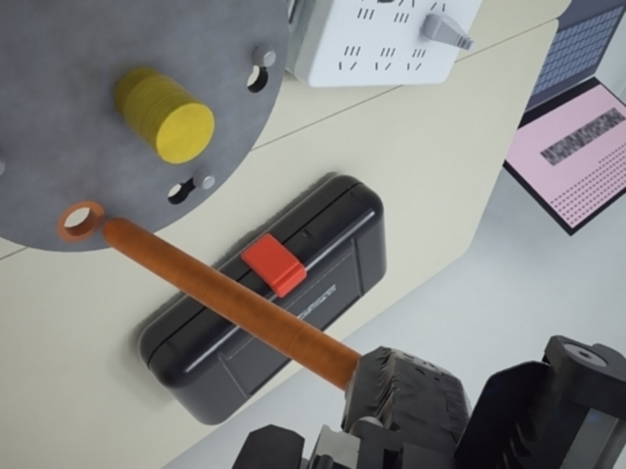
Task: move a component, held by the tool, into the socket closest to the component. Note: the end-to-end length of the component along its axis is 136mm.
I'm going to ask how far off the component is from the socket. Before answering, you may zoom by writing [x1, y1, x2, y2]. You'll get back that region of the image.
[20, 170, 220, 370]
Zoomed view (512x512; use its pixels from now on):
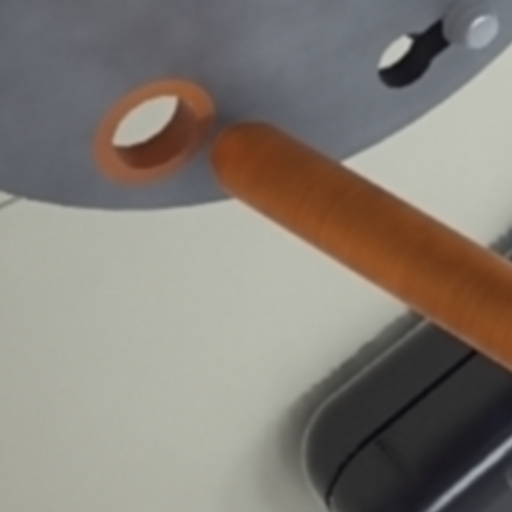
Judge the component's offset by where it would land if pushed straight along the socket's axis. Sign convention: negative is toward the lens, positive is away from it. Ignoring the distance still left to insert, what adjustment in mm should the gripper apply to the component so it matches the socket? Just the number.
-7.7
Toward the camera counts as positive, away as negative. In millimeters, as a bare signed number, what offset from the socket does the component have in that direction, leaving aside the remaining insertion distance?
-7.7
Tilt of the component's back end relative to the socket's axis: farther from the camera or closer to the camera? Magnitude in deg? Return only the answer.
Closer, 2°
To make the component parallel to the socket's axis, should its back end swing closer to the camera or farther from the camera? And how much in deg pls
Farther, 2°
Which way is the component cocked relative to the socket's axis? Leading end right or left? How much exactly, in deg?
Left, 13°
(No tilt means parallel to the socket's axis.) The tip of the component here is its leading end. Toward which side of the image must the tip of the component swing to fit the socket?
Right
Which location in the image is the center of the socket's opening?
[155, 132]
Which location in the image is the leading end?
[233, 148]
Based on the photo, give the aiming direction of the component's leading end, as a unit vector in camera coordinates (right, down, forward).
[-0.80, -0.40, 0.44]
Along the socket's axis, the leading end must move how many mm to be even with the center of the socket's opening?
4.5 mm
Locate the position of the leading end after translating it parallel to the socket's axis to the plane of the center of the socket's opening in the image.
[218, 131]
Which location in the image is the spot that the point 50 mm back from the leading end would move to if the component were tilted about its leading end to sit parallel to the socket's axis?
[425, 363]
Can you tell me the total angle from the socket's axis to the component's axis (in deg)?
13°
